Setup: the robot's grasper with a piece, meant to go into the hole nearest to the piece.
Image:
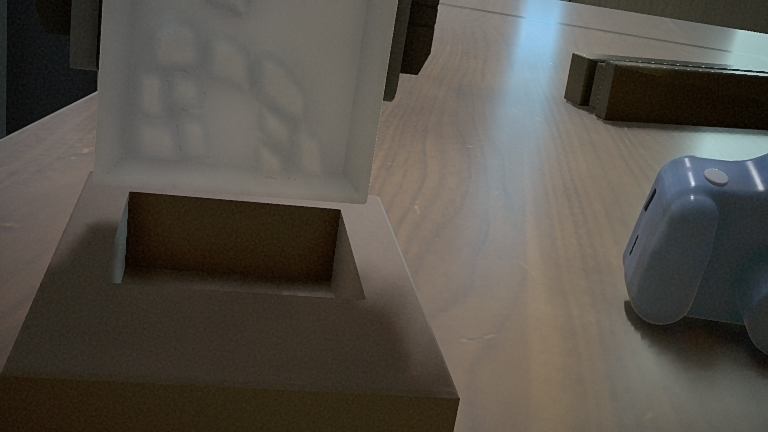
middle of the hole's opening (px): x=237, y=240
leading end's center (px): x=227, y=155
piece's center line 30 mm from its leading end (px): x=241, y=18
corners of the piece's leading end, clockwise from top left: x=109, y=112, x=328, y=133, x=367, y=205, x=92, y=184
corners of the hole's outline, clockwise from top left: x=129, y=191, x=340, y=209, x=366, y=300, x=101, y=282
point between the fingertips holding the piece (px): x=237, y=60
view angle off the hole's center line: 67°
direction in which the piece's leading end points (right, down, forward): [-0.15, 0.93, 0.33]
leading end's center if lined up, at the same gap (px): x=246, y=150
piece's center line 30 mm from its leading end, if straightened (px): x=240, y=19
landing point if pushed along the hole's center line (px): x=219, y=247
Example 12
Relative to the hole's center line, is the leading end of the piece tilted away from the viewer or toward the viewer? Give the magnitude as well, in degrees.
toward, 1°
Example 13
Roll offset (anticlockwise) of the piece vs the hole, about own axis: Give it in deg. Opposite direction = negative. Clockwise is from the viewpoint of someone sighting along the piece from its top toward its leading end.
+3
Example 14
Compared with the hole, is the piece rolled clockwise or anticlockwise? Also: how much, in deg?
anticlockwise, 3°
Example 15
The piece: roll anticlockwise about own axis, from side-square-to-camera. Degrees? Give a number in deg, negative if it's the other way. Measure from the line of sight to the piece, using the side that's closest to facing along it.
+5
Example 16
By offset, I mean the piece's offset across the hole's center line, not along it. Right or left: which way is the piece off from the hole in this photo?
It's off to the left.
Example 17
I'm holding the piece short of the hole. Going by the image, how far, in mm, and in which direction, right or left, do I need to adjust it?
3.9 mm, right
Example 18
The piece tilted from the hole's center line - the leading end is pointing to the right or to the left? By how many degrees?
left, 1°
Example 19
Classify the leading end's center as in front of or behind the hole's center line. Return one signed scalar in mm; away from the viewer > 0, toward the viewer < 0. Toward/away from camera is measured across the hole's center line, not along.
-5.1
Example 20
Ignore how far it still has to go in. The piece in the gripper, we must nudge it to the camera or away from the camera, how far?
Away from the camera, 5.1 mm.
